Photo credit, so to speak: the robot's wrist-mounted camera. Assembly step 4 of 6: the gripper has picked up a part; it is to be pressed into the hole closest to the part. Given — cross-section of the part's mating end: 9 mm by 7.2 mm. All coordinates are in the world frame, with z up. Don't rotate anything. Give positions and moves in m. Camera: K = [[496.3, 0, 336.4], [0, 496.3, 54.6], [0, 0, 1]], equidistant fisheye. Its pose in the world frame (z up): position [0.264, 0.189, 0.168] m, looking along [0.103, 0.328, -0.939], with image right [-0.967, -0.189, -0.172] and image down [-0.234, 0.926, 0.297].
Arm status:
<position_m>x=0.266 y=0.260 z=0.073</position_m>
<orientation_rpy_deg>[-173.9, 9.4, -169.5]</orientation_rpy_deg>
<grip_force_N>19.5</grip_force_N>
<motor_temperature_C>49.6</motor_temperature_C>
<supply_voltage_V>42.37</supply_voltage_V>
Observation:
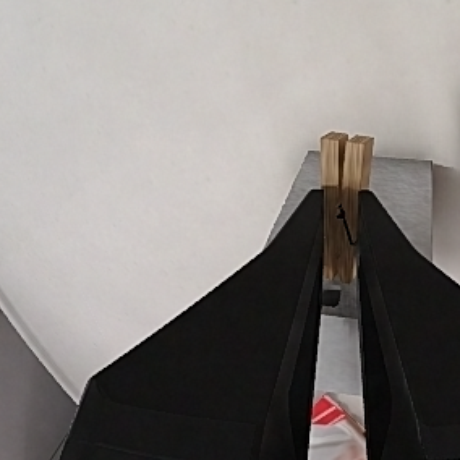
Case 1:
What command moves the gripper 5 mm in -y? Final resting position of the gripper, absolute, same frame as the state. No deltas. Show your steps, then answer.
Now at x=0.266 y=0.260 z=0.073
Move by x=0.000 y=-0.005 z=0.000
x: 0.266 + 0.000 = 0.266
y: 0.260 - 0.005 = 0.255
z: 0.073 + 0.000 = 0.073
So: x=0.266 y=0.255 z=0.073

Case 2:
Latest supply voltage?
42.37 V
